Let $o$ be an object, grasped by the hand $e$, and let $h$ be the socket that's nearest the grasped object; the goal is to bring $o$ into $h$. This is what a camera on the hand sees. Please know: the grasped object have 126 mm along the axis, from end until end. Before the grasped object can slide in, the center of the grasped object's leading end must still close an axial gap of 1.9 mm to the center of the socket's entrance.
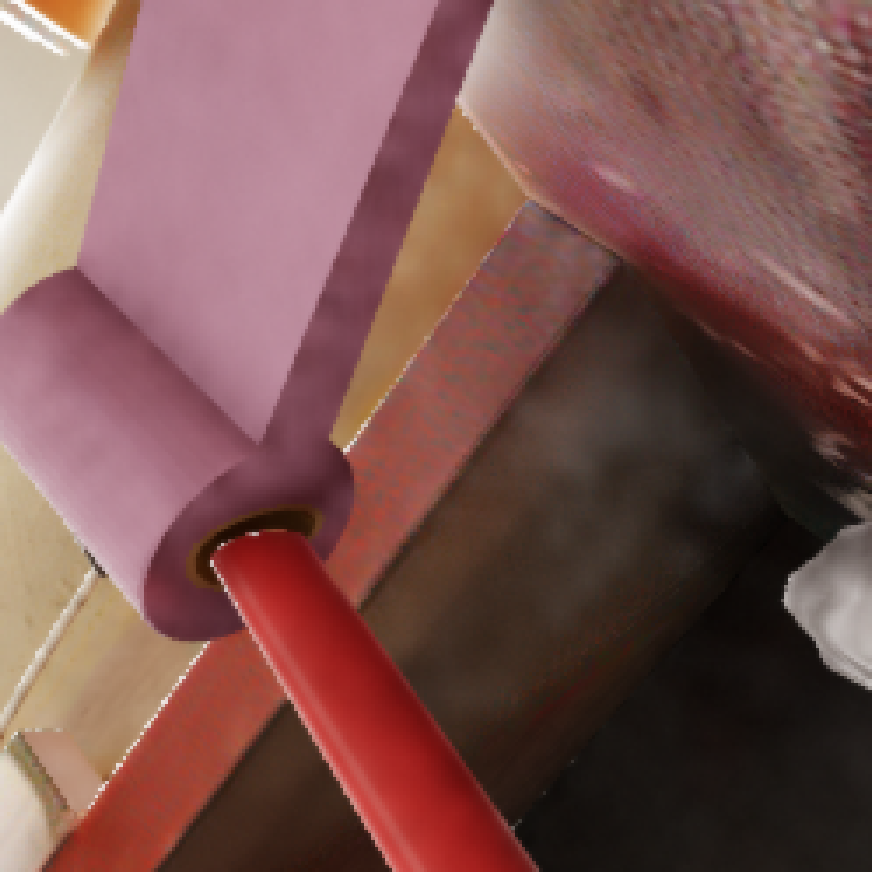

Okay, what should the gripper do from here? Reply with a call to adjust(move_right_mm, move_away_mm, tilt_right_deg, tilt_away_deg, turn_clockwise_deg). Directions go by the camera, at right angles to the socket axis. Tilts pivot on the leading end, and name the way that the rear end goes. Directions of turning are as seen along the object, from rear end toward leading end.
adjust(0.1, 3.7, 8, -3, 0)
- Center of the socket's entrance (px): [256, 547]
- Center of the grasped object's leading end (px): [253, 545]
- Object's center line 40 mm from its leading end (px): [430, 811]
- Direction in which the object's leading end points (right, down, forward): [-0.55, -0.75, 0.38]
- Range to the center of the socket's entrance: 12.1 cm
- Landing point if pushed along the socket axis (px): [244, 536]
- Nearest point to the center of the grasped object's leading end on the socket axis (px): [264, 556]
